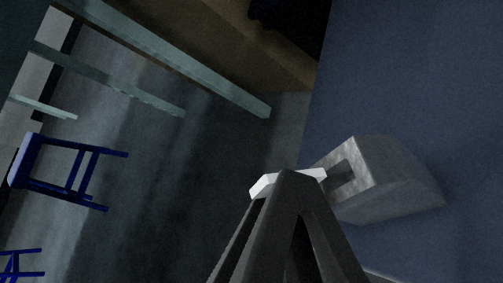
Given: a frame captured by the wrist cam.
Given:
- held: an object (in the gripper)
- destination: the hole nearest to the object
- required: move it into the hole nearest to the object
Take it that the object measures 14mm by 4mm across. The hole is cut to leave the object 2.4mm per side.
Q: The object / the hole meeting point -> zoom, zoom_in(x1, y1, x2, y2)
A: zoom_in(210, 100, 350, 240)
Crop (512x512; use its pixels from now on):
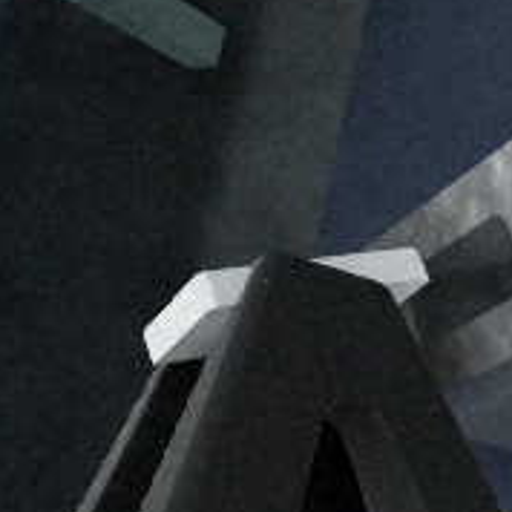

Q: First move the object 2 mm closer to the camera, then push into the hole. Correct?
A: Not yet. Roll the object 4.2 degrees clockwise, as seen from its rear end. Then make that move, and slide it straight in.

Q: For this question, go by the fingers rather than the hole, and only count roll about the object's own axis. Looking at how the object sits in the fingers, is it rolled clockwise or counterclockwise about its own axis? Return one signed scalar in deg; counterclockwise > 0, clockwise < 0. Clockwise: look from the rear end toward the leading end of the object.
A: 5.1
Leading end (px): (389, 289)
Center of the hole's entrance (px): (461, 281)
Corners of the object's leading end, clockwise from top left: (348, 301), (418, 243), (434, 276), (362, 332)
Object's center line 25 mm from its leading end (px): (198, 316)
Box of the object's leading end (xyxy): [348, 243, 434, 332]
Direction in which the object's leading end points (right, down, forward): [0.87, -0.04, 0.50]

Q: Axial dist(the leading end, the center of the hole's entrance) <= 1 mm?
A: No
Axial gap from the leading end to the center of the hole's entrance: 9 mm
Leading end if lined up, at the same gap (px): (400, 289)
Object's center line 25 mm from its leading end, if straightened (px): (196, 313)
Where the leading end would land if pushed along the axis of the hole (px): (449, 282)
